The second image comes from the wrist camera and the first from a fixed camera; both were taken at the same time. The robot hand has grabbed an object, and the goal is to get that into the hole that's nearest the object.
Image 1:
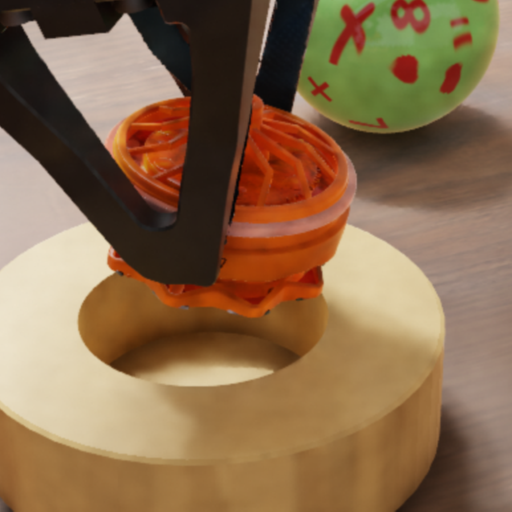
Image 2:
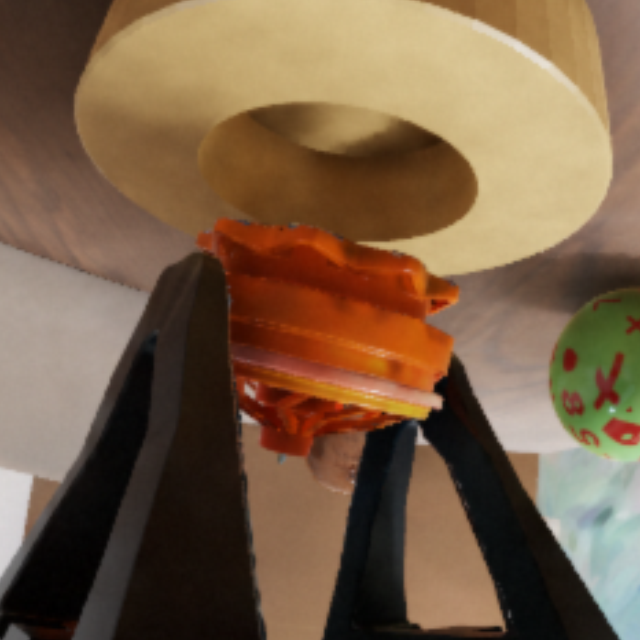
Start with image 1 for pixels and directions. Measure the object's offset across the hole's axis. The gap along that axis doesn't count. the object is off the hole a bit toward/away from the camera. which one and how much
away, 1.8 mm
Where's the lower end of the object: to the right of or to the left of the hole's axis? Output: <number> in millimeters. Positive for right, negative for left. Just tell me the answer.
3.4
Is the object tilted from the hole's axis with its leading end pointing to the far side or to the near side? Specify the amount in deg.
3 degrees to the far side
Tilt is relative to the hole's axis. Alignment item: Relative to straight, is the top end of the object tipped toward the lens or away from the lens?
The top end is tipped 3° toward the lens.
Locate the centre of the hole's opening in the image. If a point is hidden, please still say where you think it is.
x=202, y=313
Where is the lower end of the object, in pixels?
x=215, y=249
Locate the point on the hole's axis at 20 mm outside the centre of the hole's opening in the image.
x=198, y=232
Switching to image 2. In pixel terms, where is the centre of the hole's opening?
x=336, y=185
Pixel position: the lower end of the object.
x=328, y=264
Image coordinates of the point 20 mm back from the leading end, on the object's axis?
x=302, y=368
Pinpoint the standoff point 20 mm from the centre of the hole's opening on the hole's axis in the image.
x=322, y=284
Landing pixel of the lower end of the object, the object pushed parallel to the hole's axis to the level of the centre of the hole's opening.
x=337, y=194
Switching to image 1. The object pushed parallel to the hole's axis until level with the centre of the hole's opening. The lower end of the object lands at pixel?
x=217, y=308
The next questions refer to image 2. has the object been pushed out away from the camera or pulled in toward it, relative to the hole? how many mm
pushed out away from the camera, 3.8 mm
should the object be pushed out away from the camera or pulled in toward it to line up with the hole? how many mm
pulled in toward the camera, 3.8 mm
